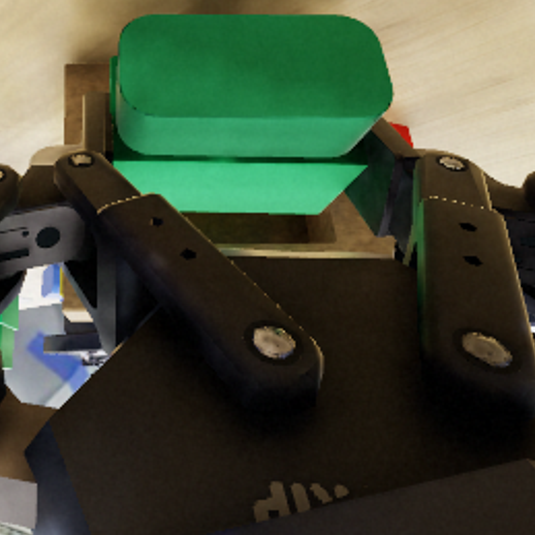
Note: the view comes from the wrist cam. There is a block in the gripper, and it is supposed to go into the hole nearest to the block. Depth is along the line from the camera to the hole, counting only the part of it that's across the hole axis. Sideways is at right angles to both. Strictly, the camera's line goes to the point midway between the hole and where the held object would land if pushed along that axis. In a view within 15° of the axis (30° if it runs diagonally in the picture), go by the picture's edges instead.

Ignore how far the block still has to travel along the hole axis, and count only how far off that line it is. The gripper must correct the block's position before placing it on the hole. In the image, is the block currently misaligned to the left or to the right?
To the left

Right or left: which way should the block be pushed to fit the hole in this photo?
It should be pushed to the right.

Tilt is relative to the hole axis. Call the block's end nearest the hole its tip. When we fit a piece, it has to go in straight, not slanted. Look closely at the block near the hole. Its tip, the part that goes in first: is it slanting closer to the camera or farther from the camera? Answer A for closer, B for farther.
A

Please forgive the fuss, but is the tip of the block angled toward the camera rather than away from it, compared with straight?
Yes

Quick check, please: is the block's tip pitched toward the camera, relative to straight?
Yes

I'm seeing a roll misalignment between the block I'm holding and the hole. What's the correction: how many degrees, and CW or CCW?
1.8° CCW

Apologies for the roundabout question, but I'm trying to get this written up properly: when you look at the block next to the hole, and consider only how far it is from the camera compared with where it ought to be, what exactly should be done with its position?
Move it closer to the camera

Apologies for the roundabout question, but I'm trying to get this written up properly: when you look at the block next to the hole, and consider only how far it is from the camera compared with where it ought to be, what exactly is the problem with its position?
It's too far from the camera

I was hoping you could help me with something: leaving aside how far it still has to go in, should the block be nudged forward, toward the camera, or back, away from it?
forward
